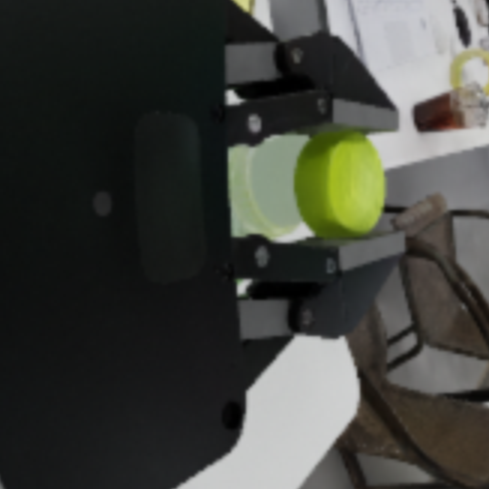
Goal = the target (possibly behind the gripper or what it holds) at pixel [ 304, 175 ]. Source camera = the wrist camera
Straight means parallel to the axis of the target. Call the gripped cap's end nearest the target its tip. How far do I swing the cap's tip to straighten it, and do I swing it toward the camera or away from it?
7°, toward the camera
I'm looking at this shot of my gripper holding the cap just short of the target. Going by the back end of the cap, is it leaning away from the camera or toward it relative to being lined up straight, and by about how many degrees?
Toward the camera, 7°
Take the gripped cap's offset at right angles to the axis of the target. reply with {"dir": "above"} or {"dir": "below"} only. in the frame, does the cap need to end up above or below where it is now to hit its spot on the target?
{"dir": "above"}
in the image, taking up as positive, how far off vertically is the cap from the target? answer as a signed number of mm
-4.5 mm
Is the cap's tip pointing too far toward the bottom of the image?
No
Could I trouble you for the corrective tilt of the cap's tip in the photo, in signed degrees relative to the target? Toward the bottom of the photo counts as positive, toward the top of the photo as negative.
+7°
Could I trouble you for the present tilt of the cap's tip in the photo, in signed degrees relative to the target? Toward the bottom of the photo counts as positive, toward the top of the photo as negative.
-7°
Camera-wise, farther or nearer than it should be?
Farther
